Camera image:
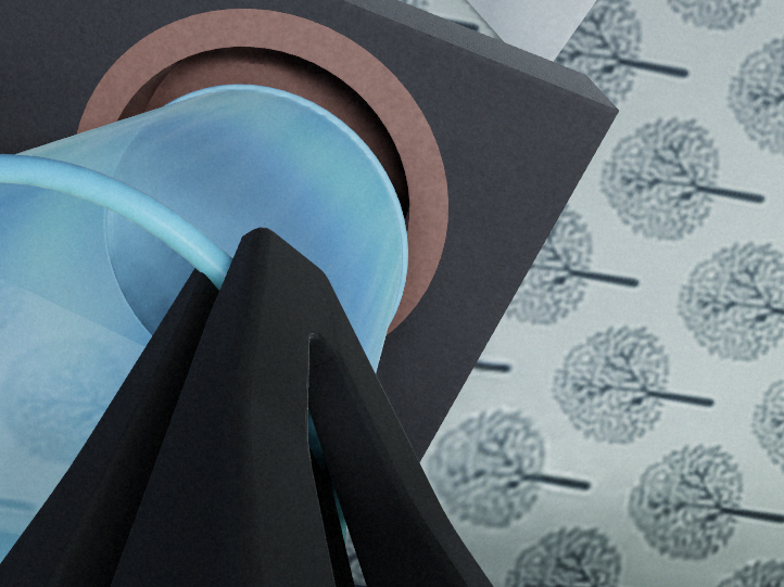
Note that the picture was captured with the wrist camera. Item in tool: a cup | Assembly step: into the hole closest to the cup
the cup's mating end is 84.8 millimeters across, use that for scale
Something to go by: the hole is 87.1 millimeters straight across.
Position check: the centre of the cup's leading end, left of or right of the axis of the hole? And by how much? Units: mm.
2 mm right
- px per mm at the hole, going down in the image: 3.4
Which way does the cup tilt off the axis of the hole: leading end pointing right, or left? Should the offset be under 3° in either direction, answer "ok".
right
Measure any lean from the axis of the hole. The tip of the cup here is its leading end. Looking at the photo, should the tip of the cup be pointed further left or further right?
It should be pointed further left.
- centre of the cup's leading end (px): (247, 240)
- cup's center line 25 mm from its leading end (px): (214, 275)
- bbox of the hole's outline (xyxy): [103, 47, 408, 341]
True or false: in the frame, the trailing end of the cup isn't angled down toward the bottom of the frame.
True
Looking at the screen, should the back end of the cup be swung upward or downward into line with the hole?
downward
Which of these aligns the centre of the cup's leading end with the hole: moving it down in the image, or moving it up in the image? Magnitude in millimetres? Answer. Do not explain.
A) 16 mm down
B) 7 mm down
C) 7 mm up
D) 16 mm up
C
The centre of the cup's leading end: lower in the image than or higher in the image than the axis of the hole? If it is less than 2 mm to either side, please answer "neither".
lower
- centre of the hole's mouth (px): (249, 202)
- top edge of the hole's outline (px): (248, 46)
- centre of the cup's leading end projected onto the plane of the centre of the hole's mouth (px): (255, 227)
